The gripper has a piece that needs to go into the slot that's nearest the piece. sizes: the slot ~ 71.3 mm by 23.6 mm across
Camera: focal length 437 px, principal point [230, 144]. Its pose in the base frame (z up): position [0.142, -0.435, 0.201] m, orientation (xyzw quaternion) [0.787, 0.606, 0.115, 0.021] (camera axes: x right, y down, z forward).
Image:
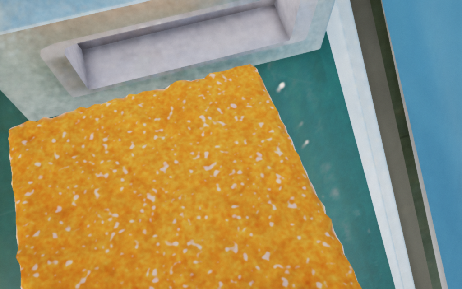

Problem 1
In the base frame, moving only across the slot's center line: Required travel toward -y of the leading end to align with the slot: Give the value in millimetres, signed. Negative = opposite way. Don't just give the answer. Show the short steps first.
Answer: Move to the right ≈ 18.8 mm, along [0.00, 1.00, 0.01]
Move away from the viewer ≈ -0.4 mm, along [0.57, 0.01, -0.82]
y: 18.8 × 1.0 + -0.4 × 0.01 = 18.8 mm
Answer: -18.8

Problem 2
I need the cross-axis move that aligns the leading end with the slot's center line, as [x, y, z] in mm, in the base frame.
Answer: [-0.3, 18.8, 0.4]

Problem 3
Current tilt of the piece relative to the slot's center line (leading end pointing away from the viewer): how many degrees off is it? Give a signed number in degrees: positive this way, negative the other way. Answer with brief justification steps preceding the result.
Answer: If it were straight, the piece would be seen about 60° from end-on
It's seen about 53° from end-on
Its rear end leans 60 - 53 = 7° toward the viewer, so its leading end points away from the viewer
Answer: 7

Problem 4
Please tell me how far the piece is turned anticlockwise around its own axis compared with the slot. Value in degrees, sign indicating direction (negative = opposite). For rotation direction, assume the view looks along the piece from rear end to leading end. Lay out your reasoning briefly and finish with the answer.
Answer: Across its leading end, its midline runs from [22, 144] to [252, 82]
Matched to the slot, that would run from [24, 146] to [253, 79]
So it's rolled about 2° clockwise
Answer: -2

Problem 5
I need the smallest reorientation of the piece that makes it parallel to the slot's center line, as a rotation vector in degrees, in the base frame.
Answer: [1, 7, -2]

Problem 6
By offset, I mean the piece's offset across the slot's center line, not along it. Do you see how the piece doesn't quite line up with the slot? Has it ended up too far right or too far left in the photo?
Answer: It's ended up too far left.

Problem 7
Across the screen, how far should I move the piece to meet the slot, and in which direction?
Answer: 18.8 mm to the right

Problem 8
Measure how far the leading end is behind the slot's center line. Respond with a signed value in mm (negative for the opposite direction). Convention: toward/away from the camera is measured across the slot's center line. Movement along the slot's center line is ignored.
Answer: 0.4

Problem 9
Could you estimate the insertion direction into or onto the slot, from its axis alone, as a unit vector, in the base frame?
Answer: [-0.82, 0.00, -0.57]

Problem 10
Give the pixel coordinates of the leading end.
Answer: [142, 112]

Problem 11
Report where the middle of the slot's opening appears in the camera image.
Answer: [188, 43]

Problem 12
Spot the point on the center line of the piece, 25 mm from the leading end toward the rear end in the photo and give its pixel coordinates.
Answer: [163, 186]

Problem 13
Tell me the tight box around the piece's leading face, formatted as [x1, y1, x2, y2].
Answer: [11, 62, 253, 154]

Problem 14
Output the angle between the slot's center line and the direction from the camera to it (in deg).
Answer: 53°

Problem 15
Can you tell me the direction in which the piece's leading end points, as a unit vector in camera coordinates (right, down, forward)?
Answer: [-0.32, -0.82, 0.48]

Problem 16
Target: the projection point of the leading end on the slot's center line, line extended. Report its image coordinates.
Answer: [205, 94]

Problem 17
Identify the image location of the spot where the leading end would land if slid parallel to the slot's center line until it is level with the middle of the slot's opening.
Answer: [129, 58]

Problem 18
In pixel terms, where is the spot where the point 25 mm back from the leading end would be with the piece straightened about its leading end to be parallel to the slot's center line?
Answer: [161, 191]
